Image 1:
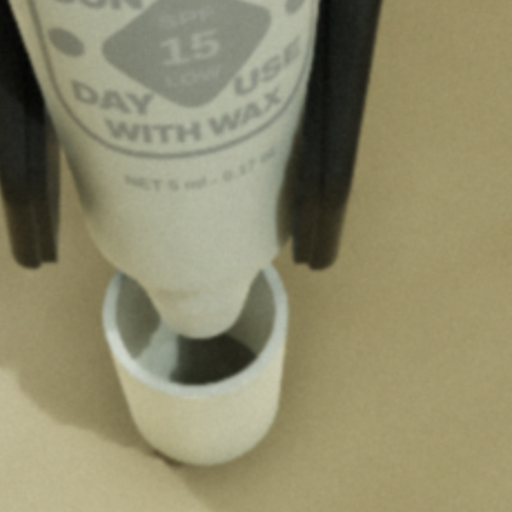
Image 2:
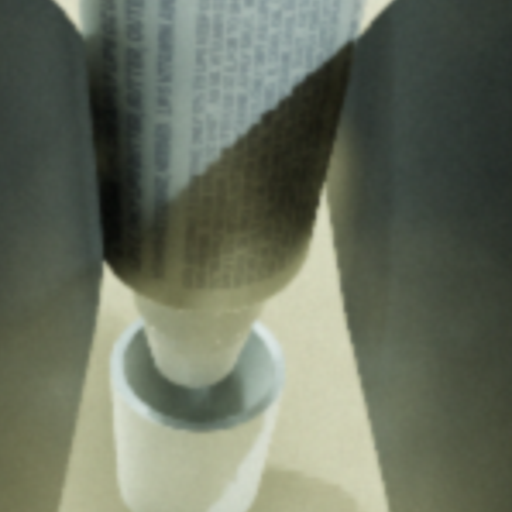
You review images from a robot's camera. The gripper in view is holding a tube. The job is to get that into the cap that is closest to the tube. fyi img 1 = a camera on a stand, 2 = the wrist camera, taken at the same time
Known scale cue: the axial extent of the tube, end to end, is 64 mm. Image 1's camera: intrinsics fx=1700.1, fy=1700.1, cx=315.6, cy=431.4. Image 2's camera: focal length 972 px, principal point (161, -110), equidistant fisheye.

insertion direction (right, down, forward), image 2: [-0.04, 0.93, 0.37]
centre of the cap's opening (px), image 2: (198, 364)
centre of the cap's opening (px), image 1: (195, 311)
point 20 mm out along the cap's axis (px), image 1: (180, 193)
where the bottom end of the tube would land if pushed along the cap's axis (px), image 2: (193, 365)
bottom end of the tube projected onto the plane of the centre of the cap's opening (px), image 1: (201, 309)
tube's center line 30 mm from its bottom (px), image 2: (218, 83)
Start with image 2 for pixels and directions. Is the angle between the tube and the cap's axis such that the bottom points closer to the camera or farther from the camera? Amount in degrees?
farther, 4°
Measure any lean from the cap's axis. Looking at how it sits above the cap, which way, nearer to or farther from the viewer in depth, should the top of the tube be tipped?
Away from the viewer
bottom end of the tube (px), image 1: (200, 304)
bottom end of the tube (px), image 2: (194, 359)
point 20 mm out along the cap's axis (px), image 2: (215, 188)
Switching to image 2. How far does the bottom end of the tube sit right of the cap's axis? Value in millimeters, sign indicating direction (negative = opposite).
-0.4
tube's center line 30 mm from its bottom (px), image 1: (179, 80)
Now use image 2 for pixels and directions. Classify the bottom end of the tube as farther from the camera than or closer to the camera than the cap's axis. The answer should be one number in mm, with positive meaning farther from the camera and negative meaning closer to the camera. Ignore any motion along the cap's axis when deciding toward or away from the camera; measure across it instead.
-0.2
